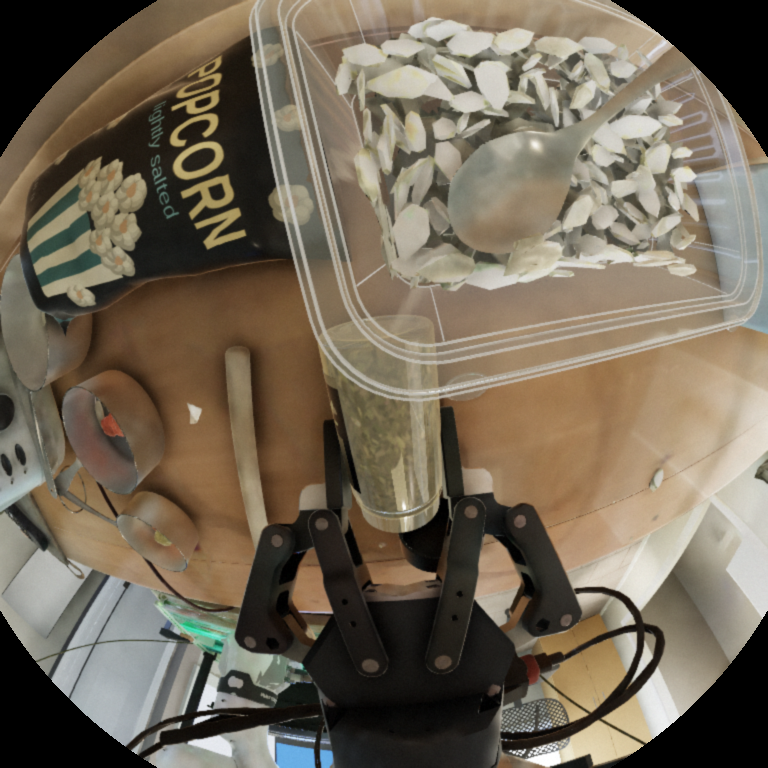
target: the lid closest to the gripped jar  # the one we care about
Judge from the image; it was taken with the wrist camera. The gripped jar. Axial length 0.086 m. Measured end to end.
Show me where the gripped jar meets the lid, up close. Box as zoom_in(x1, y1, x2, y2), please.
zoom_in(330, 310, 630, 610)
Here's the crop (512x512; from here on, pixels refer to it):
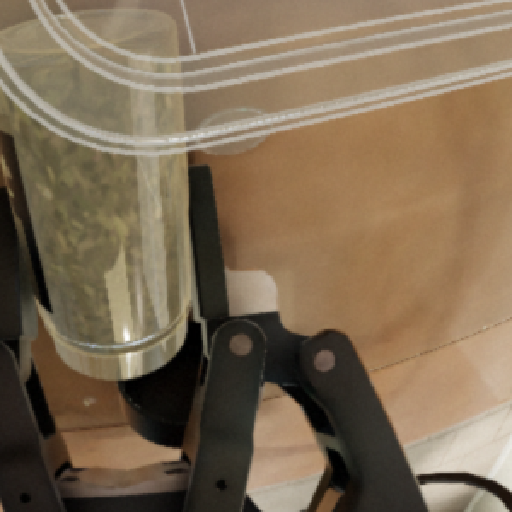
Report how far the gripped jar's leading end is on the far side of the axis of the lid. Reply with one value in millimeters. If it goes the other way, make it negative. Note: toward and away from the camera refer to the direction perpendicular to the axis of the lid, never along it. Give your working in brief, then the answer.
Leading end at (119, 329), lid at (191, 367)
Gap along the axis ≈ 16.1 mm
Pushed straight in, it lands at (125, 367)
Its miss has a component of 6.2 px further from the camera
Scale that way ≈ 2.33 px/mm
Offset = 6.2 / 2.33 = 2.7 mm
So: 2.7
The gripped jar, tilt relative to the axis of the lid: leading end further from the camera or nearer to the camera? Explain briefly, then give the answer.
Leading end at (119, 329)
50 mm back along its center line: (97, 177)
If it were straight, that would be at (98, 171)
The difference has a component of 5.6 px nearer to the camera
At about 1.79 px/mm, that's 5.6 / 1.79 = 3.1 mm
Its rear end leans asin(3.1 / 50) = 4° that way, so its leading end points further from the camera
So: Further
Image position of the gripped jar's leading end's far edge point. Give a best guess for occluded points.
(119, 287)
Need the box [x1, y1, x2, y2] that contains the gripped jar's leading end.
[54, 286, 186, 379]
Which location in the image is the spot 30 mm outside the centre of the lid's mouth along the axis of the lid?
(188, 290)
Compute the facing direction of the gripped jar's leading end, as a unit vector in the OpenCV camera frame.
[0.13, 0.91, 0.39]
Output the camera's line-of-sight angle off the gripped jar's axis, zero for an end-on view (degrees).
45°
